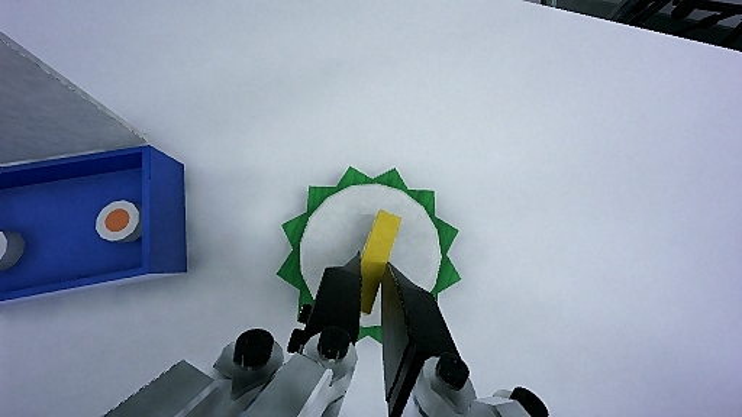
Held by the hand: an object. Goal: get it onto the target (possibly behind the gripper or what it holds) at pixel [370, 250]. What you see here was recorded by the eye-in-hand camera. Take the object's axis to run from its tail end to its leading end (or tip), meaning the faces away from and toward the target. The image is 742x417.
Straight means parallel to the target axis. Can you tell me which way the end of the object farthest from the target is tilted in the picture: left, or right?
Right

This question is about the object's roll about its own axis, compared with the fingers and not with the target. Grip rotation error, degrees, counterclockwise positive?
-8°

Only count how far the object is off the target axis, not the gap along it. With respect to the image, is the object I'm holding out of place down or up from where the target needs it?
down

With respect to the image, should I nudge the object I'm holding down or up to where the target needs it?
up

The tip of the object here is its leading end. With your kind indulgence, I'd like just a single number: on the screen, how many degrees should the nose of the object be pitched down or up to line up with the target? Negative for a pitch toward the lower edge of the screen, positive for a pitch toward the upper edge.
+11°
